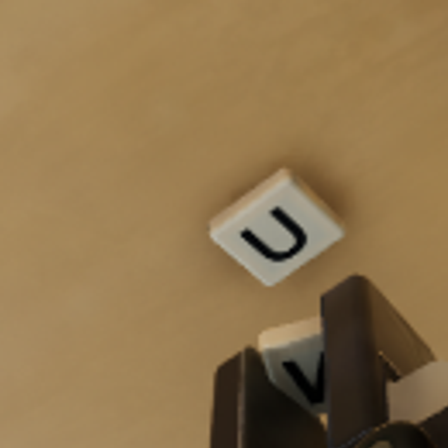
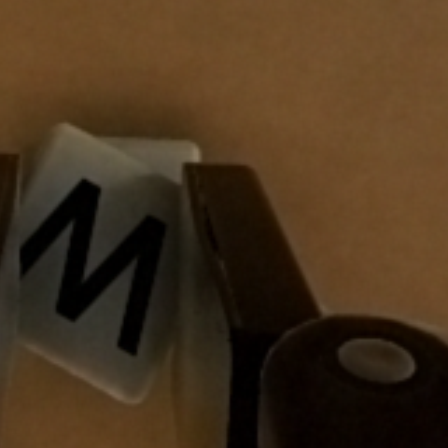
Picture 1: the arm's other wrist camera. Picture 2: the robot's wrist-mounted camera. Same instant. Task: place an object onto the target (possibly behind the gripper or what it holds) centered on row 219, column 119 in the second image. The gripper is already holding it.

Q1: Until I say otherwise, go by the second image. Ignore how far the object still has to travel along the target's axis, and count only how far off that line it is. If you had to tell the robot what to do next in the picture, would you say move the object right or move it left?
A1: I'd say move it right.
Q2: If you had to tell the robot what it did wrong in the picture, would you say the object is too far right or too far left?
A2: I'd say it's too far left.
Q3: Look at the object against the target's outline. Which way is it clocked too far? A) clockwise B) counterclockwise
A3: A
